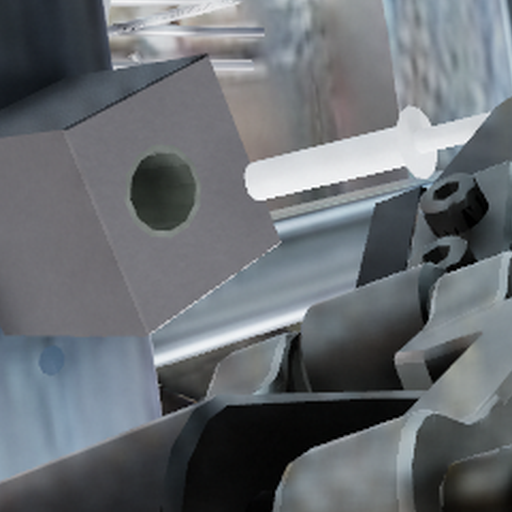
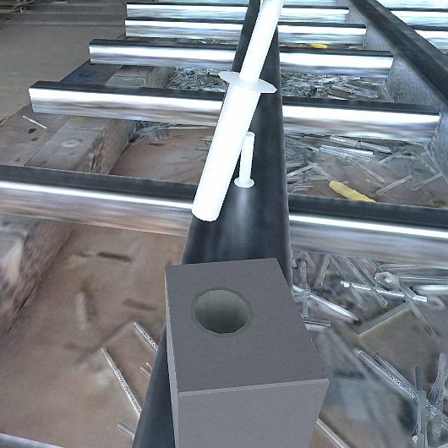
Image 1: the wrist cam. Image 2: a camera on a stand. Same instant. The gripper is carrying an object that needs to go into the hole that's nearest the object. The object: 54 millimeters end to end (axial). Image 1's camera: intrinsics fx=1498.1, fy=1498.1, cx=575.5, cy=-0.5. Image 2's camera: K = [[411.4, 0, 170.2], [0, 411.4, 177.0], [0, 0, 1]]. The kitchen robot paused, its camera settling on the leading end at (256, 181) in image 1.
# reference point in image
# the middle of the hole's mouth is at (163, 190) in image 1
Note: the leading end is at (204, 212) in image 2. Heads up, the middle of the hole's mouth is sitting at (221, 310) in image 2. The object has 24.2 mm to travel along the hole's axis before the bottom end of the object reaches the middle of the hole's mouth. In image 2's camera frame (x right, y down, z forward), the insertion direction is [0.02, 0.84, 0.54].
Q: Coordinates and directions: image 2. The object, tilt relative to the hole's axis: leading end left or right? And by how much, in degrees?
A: Left, 13.3°
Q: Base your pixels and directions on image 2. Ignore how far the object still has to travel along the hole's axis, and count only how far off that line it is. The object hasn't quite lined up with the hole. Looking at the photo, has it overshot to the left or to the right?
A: It has overshot to the left.
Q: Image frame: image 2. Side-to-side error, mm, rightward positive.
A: -4.1 mm
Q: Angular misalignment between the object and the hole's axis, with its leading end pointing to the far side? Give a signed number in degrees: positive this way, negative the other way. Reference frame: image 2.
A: -5.1
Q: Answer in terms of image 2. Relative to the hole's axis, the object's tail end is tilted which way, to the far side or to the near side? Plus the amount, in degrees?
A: Far side, 5.1°
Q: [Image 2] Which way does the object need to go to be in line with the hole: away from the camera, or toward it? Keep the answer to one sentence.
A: It needs to go toward the camera.
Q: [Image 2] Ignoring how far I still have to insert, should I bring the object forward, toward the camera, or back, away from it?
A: I should bring it forward.
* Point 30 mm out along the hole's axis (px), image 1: (313, 177)
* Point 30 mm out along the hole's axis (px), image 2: (230, 189)
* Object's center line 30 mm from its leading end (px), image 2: (260, 41)
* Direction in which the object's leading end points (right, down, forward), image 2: [-0.22, 0.85, 0.48]
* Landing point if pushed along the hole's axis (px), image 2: (201, 305)
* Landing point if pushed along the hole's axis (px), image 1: (138, 191)
